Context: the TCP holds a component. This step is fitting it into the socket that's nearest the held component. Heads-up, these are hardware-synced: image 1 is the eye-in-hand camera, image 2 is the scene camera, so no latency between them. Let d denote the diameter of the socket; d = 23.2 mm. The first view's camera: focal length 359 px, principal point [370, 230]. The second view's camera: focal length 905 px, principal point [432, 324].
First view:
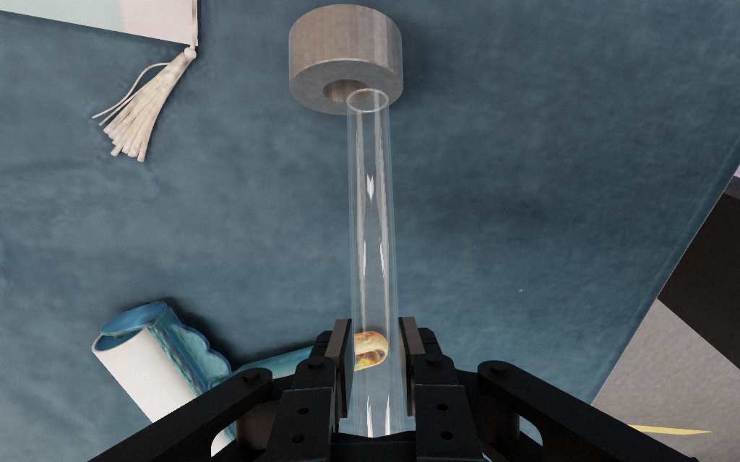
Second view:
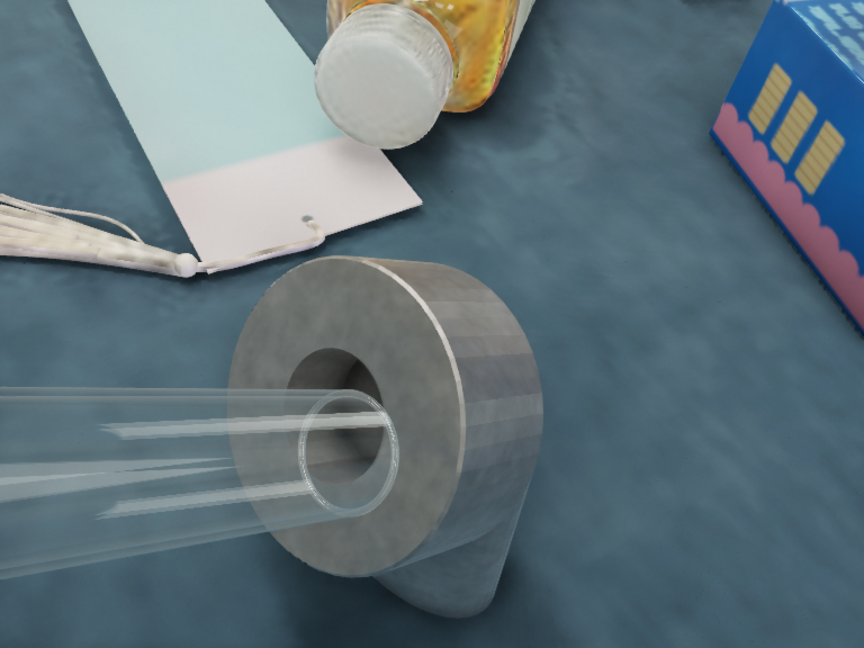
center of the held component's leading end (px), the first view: [367, 100]
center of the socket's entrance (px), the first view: [346, 91]
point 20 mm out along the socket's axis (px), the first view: [348, 131]
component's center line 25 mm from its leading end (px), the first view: [369, 148]
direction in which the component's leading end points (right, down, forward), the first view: [-0.03, -0.98, 0.19]
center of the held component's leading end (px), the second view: [349, 452]
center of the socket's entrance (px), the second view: [331, 416]
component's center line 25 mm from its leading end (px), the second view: [235, 462]
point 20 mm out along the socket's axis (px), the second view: [241, 427]
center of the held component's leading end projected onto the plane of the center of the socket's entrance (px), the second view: [370, 448]
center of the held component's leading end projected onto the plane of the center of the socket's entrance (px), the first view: [367, 89]
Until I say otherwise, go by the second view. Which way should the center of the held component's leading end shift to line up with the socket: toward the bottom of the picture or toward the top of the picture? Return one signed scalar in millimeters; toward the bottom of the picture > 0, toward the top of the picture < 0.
-6.3
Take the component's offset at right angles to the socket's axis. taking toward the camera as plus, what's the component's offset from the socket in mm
+7.7 mm
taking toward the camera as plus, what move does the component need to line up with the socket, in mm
-7.7 mm
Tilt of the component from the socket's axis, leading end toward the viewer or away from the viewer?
away
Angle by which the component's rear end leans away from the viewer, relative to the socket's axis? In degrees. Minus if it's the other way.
-4.3
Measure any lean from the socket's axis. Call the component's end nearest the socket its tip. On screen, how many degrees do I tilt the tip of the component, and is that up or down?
3.5°, up
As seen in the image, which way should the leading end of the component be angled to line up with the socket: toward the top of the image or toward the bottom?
top
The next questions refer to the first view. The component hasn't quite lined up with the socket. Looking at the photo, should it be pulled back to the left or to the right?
It should be pulled back to the left.
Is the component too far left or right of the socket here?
right
